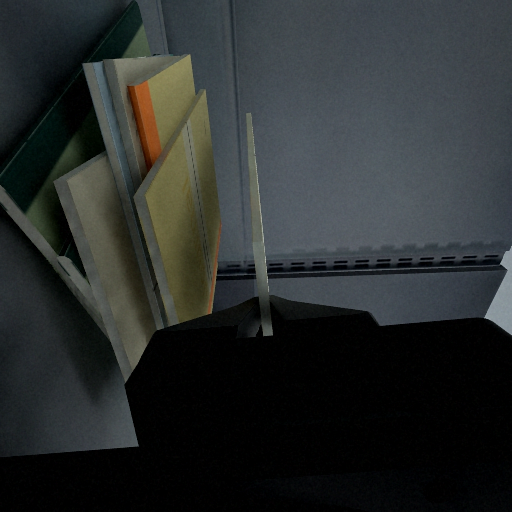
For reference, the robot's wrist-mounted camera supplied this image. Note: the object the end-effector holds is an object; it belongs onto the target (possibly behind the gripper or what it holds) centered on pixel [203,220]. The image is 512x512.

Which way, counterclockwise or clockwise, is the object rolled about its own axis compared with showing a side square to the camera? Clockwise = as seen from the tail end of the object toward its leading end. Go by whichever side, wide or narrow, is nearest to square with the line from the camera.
counterclockwise
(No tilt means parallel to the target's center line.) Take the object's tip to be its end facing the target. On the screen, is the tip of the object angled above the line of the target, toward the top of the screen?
No
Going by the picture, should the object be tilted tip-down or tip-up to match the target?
tip-up
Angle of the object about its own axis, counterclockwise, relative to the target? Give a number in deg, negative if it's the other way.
0
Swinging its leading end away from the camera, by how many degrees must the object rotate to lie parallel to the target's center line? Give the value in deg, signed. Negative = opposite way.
-1
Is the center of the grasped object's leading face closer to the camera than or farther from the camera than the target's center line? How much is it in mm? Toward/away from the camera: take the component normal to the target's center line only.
Unclear from this view: probably between 4.0 mm farther and 18.0 mm farther. I'd look again from closer, or from another side.
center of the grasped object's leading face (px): (257, 241)
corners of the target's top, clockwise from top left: (205, 87), (222, 228), (200, 401), (145, 195)
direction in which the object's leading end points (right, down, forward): [-1.00, 0.09, 0.03]
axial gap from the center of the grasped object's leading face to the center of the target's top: 28.6 mm
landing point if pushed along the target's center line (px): (207, 243)
